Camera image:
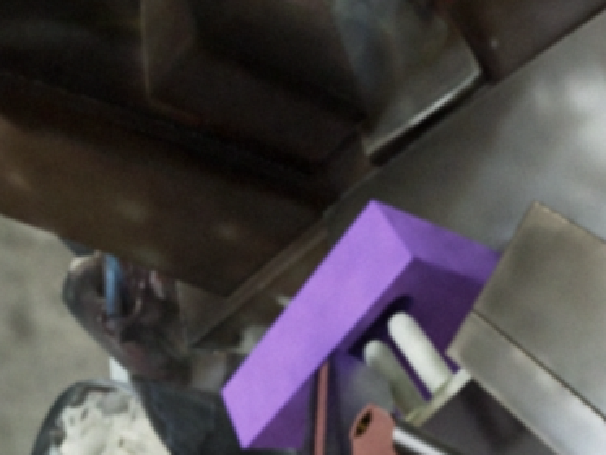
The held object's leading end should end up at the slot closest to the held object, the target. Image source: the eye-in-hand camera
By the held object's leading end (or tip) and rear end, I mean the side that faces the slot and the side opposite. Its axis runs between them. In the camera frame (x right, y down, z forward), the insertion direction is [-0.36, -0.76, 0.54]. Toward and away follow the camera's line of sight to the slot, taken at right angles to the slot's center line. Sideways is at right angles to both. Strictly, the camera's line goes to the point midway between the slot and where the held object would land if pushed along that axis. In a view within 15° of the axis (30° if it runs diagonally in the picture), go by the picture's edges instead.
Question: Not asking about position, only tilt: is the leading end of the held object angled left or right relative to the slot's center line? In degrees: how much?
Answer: left, 4 deg
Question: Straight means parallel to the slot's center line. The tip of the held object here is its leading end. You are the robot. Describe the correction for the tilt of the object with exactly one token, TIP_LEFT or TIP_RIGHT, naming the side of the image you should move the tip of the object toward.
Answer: TIP_RIGHT
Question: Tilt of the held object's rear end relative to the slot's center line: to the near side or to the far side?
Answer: far side
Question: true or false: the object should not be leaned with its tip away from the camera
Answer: false
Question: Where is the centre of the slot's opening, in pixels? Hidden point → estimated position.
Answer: (363, 346)
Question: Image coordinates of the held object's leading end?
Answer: (359, 359)
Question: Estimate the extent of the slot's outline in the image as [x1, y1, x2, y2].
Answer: [316, 295, 414, 391]
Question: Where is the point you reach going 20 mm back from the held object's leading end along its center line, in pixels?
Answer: (390, 406)
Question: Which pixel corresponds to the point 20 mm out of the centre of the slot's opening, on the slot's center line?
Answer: (389, 393)
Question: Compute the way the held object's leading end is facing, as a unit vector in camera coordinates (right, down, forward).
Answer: [-0.45, -0.76, 0.48]
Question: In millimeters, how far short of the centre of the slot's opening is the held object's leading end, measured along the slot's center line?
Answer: 3.5 mm
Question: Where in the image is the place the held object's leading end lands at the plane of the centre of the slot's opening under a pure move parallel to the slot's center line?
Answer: (355, 351)
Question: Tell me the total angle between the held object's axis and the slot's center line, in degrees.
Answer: 7 deg
